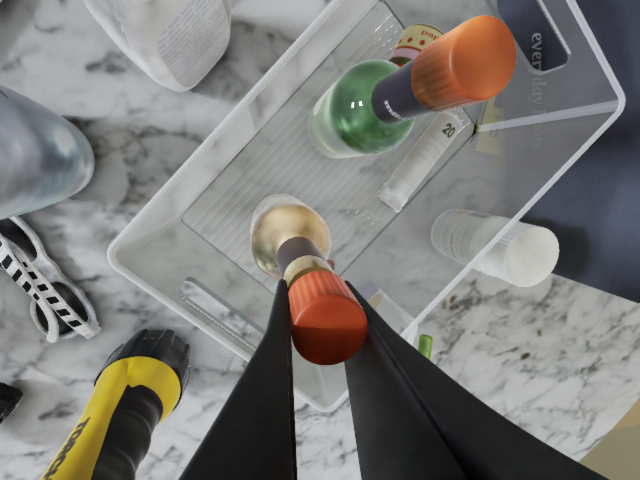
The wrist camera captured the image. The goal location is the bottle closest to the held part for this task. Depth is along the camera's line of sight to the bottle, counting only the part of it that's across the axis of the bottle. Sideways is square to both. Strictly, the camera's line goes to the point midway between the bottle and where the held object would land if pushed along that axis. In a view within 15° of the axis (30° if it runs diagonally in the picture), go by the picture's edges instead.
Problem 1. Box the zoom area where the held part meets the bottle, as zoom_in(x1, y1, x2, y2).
zoom_in(250, 260, 350, 360)
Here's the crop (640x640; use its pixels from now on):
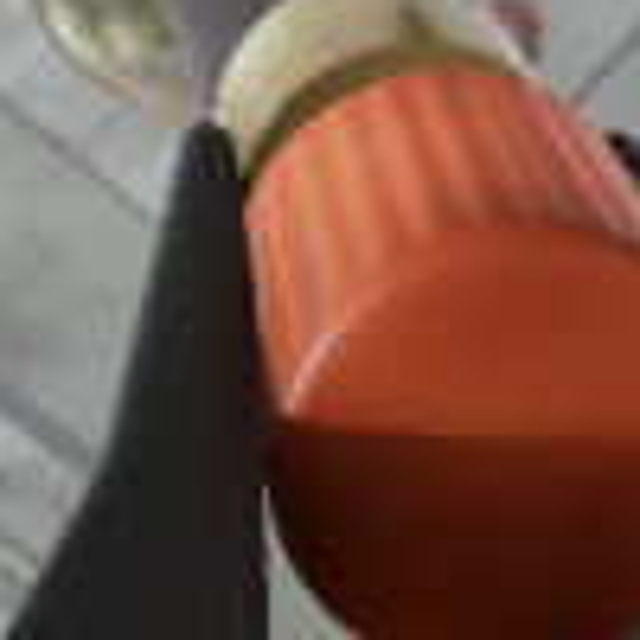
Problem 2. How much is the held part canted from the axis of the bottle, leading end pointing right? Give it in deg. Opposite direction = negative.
1
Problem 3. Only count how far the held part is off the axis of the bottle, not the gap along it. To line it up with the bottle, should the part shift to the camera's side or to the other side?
the camera's side
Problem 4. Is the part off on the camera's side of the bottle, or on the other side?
the other side
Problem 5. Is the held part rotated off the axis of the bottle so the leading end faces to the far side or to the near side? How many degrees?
0°
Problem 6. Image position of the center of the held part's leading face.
[439, 266]
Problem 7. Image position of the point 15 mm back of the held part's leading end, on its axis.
[491, 391]
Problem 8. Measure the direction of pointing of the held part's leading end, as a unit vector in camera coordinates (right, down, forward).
[-0.18, -0.22, 0.96]
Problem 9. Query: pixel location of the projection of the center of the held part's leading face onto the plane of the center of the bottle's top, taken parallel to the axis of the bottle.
[427, 240]
